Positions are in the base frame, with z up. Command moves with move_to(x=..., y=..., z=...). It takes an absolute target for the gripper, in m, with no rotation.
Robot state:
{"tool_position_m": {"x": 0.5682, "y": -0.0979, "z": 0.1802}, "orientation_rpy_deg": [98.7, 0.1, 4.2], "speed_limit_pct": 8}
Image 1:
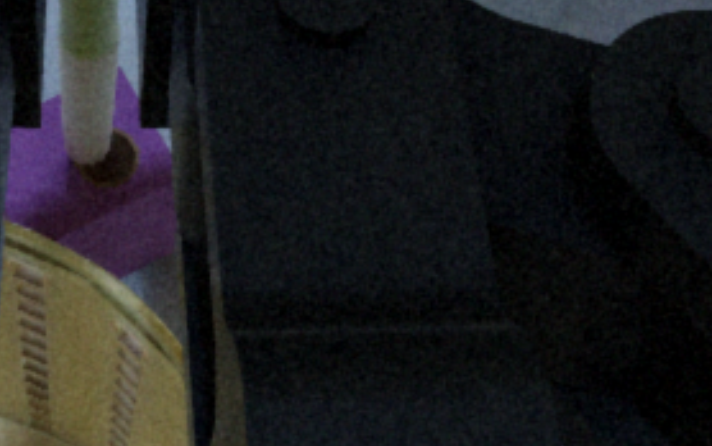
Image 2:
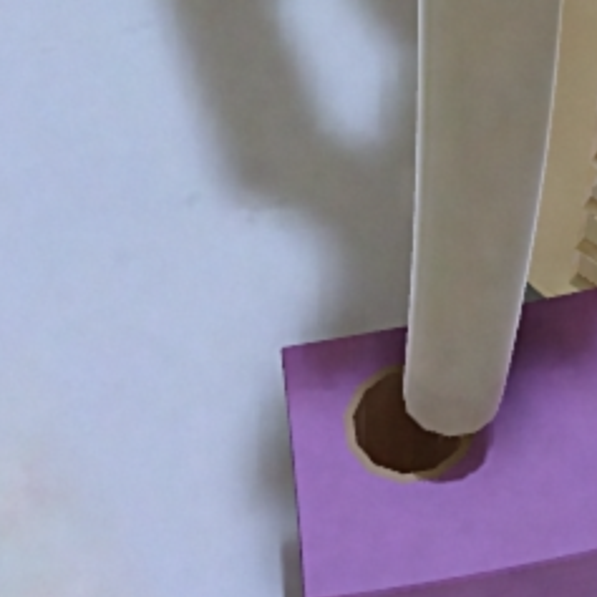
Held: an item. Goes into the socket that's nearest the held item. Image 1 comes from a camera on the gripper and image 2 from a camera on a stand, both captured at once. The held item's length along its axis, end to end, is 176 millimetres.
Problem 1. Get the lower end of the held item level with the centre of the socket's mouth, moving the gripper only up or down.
move_to(x=0.5682, y=-0.0979, z=0.1756)
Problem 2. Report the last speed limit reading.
8%
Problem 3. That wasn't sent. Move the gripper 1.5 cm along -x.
move_to(x=0.5532, y=-0.0979, z=0.1802)
